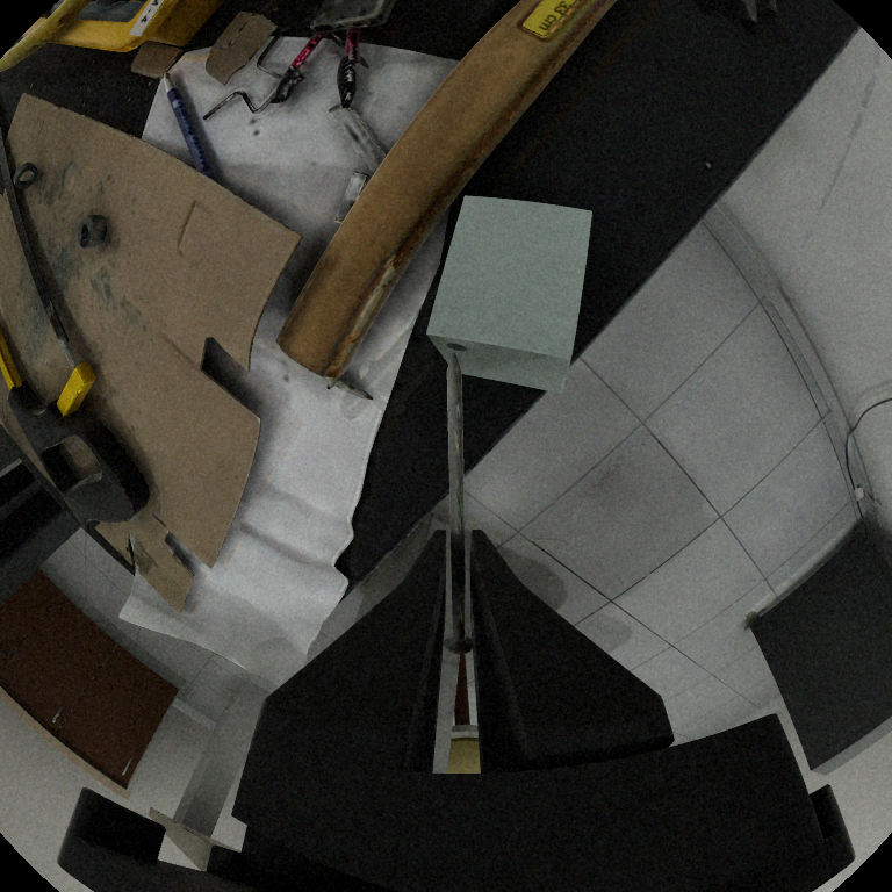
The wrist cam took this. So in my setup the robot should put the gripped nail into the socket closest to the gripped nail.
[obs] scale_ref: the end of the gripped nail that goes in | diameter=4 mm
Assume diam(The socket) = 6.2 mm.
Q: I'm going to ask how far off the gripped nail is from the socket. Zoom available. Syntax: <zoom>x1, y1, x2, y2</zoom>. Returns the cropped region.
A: <zoom>380, 300, 510, 430</zoom>
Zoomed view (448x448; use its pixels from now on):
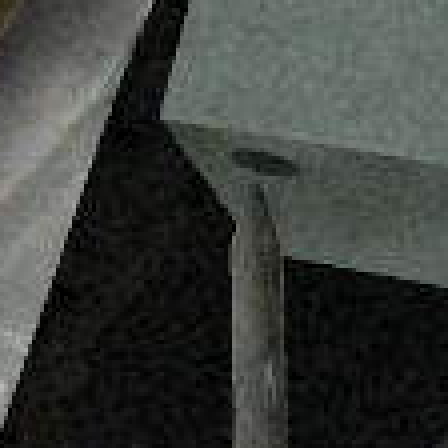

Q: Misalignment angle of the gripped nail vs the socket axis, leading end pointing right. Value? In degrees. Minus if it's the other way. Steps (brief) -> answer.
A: Leading end at (254, 183)
10 mm back along its center line: (257, 309)
If it were straight, that would be at (225, 304)
The difference has a component of 33.0 px right
At about 12.84 px/mm, that's 33.0 / 12.84 = 2.6 mm
Its back end leans asin(2.6 / 10) = 15° that way, so its leading end points left
So: -15

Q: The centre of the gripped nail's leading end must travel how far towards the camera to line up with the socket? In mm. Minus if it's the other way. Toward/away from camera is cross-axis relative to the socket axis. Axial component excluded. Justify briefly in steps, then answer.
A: Leading end at (254, 183), socket at (266, 163)
Gap along the axis ≈ 2.4 mm
Pushed straight in, it lands at (261, 155)
Its miss has a component of 7.2 px closer to the camera
Scale that way ≈ 3.55 px/mm
Offset = 7.2 / 3.55 = 2.0 mm
So: -2.0

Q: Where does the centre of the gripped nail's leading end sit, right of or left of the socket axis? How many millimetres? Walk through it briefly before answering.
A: Leading end at (254, 183), socket at (266, 163)
Gap along the axis ≈ 2.4 mm
Pushed straight in, it lands at (261, 155)
Its miss has a component of 6.2 px left
Scale that way ≈ 12.55 px/mm
Offset = 6.2 / 12.55 = 0.5 mm
So: 0.5 mm left
